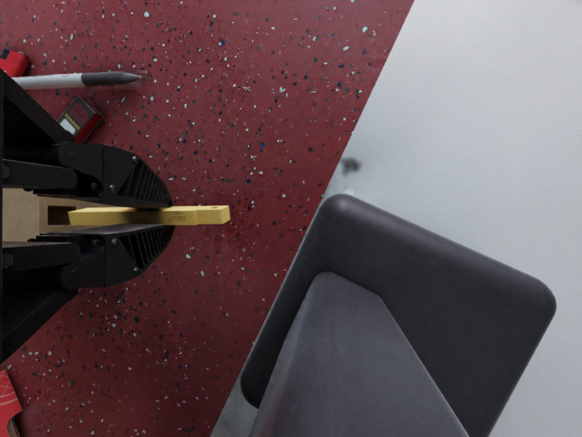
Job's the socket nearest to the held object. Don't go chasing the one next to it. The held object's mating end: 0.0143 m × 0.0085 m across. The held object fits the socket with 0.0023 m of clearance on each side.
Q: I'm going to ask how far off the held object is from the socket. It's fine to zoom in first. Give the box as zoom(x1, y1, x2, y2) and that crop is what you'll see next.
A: zoom(20, 130, 190, 300)
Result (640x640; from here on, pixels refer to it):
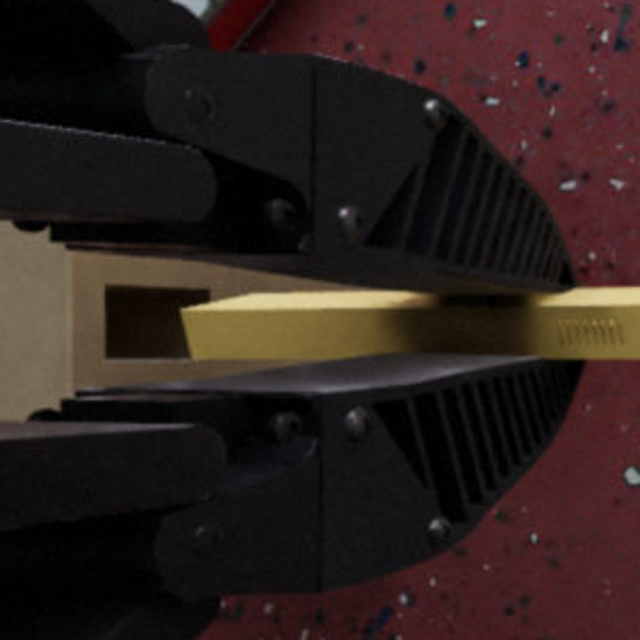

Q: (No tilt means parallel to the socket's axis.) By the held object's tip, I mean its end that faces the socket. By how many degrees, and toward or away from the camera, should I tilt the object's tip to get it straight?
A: 2.7 degrees, toward the camera.

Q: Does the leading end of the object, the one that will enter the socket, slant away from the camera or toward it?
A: away

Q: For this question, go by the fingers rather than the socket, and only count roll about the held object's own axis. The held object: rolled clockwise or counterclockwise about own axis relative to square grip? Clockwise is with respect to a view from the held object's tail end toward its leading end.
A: counterclockwise

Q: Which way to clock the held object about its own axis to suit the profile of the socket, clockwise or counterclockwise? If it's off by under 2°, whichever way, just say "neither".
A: clockwise

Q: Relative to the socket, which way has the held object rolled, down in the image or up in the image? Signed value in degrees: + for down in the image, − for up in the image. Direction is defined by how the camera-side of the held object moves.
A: 13.4

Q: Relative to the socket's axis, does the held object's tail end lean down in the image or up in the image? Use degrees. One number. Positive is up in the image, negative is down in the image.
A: 0.1

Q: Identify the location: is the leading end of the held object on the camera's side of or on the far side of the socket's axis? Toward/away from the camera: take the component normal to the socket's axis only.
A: camera's side

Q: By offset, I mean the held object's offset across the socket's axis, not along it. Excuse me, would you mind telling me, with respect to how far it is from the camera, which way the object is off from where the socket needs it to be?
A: Too near the camera
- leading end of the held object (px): [222, 325]
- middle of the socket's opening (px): [160, 323]
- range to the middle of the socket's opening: 23.7 cm
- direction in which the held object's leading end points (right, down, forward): [-0.98, 0.01, 0.19]
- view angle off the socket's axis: 41.6°
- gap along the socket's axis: 14 mm
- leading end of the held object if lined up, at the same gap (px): [231, 323]
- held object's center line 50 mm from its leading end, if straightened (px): [486, 323]
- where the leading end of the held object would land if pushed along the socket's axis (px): [150, 325]
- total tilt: 2.7°
